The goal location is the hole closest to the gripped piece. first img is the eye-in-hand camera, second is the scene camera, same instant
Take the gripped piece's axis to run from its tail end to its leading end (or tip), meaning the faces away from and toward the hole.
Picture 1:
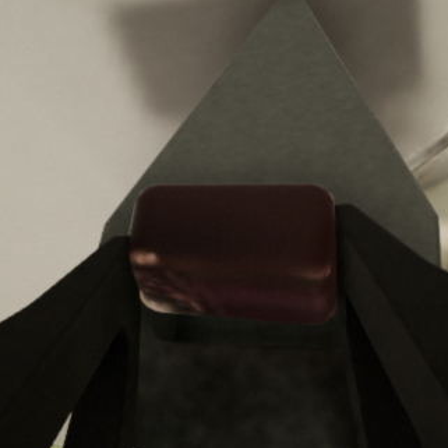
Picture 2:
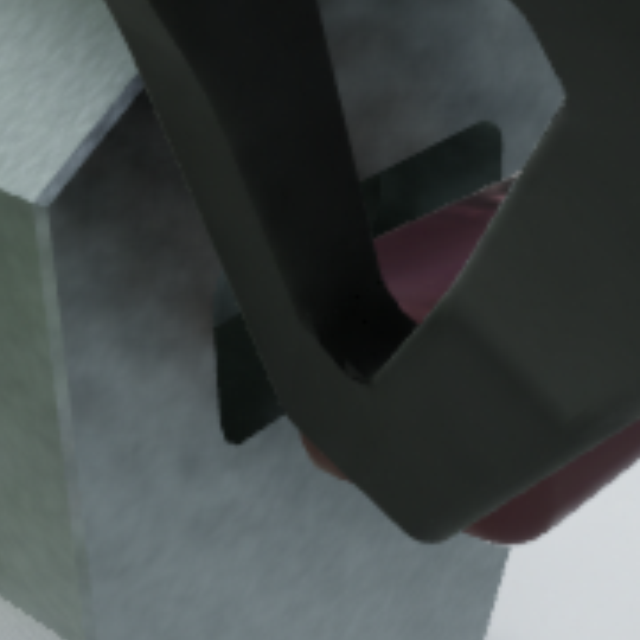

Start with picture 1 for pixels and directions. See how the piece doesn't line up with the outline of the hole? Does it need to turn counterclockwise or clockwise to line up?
counterclockwise
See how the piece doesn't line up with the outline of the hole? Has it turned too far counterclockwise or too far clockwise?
clockwise
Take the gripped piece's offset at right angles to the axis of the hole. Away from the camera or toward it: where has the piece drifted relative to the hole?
Away from it
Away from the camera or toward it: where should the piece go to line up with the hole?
Toward it
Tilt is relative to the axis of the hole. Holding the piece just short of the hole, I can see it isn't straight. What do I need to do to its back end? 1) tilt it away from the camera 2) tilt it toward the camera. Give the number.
1
